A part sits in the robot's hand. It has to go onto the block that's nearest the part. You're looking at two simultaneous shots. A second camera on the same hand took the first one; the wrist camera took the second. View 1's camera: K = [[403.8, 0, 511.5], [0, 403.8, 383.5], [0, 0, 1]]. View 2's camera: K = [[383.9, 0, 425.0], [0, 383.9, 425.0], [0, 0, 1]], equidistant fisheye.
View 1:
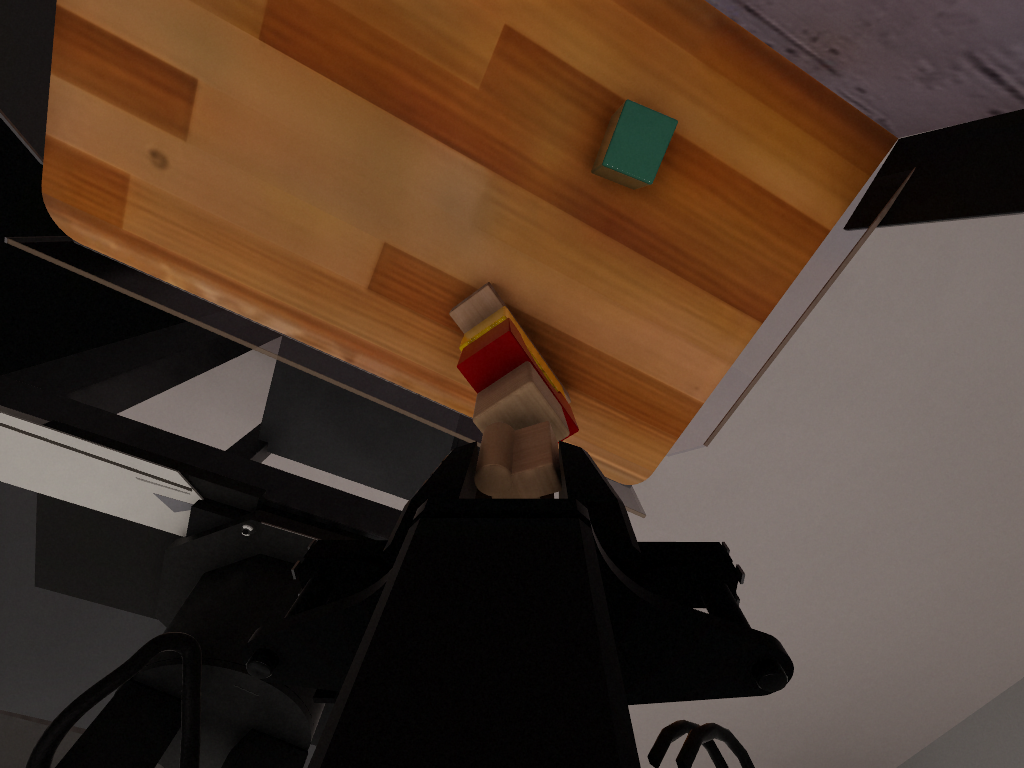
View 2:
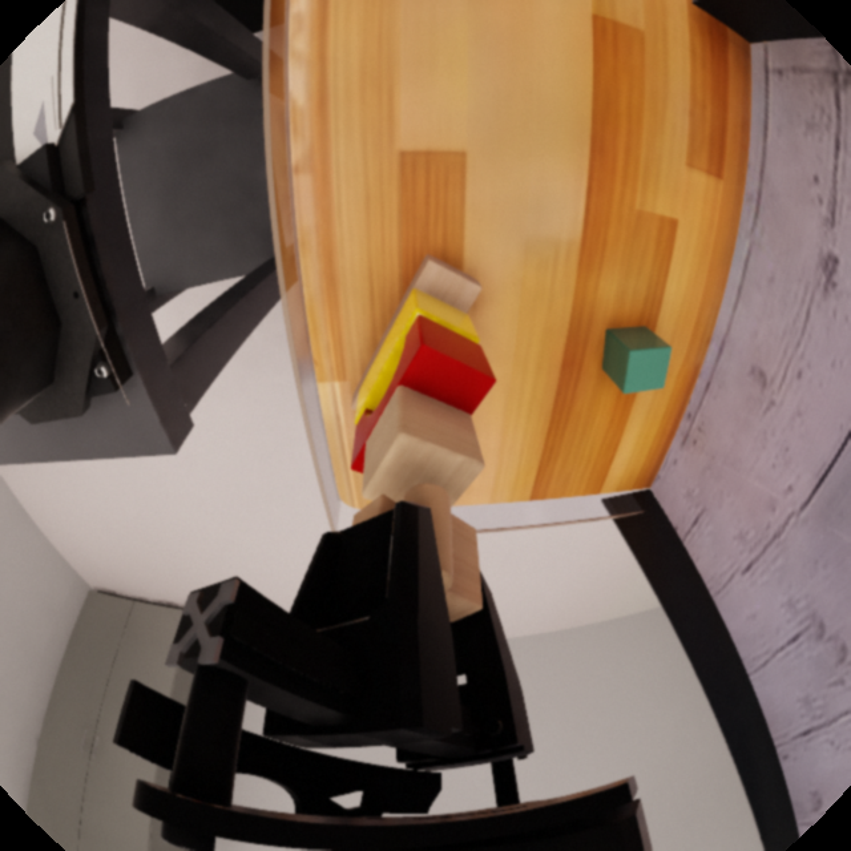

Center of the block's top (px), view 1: (521, 428)
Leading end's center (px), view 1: (519, 452)
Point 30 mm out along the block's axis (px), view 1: (524, 470)
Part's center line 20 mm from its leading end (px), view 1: (518, 488)
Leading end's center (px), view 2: (415, 521)
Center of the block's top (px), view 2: (422, 484)
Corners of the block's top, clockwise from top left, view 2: (399, 434), (487, 467), (440, 523), (360, 499)
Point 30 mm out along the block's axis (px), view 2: (428, 567)
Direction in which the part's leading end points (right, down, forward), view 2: [0.02, -0.58, 0.81]
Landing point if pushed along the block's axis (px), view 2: (413, 484)
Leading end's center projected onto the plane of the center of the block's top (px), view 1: (518, 433)
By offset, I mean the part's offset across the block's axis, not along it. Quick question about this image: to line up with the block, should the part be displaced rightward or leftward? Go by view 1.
It should be displaced rightward.
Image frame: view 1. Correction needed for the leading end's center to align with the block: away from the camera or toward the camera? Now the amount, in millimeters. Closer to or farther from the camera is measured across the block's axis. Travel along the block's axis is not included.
Toward, 2.3 mm
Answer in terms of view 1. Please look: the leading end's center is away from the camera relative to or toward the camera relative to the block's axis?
Away
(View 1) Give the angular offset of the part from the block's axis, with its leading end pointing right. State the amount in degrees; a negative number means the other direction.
3
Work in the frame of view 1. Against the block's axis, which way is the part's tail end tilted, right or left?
Left
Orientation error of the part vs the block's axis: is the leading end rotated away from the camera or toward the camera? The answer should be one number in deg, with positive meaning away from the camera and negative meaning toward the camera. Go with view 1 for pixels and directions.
-4
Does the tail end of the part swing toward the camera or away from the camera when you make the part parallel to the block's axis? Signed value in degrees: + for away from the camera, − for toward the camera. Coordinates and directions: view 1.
-4
